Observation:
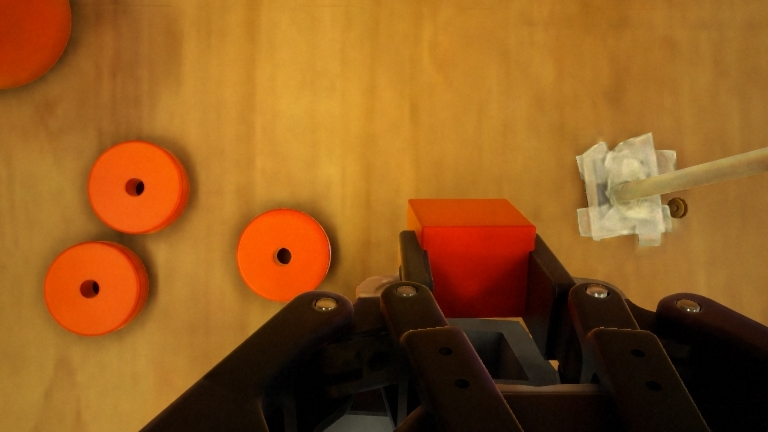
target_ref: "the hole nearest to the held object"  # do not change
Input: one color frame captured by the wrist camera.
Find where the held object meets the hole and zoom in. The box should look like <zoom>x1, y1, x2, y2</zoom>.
<zoom>390, 140, 630, 380</zoom>
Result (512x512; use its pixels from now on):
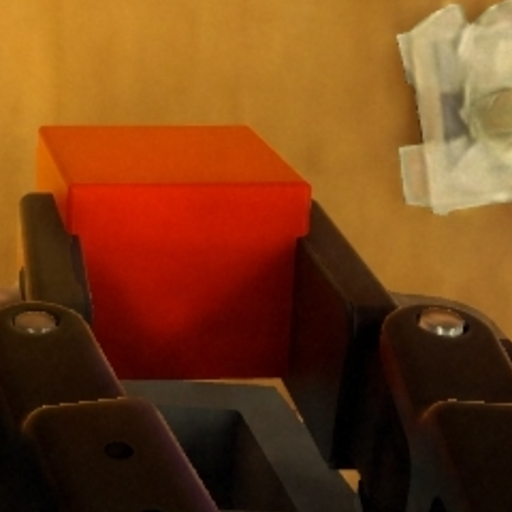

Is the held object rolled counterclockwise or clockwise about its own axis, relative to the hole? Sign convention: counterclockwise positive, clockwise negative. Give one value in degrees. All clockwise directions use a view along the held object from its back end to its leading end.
2

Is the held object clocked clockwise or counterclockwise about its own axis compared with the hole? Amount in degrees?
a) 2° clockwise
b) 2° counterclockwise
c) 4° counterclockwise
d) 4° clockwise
b

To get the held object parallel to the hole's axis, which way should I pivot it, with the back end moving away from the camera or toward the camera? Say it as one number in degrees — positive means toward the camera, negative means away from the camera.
-6

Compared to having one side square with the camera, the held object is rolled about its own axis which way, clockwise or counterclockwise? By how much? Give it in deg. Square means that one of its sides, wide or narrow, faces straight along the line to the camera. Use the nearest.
Counterclockwise, 13°

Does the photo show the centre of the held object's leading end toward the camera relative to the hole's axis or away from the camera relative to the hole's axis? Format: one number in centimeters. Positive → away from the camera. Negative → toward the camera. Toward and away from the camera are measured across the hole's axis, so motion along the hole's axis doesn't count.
0.75

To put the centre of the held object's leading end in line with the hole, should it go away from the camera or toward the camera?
Toward
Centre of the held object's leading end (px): (155, 332)
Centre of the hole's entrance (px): (146, 449)
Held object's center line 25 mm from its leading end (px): (165, 172)
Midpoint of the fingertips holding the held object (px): (163, 253)
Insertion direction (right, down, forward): [-0.08, 0.98, 0.17]

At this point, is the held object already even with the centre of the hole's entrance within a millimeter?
No
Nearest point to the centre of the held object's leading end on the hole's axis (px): (156, 348)
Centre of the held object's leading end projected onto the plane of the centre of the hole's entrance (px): (145, 429)
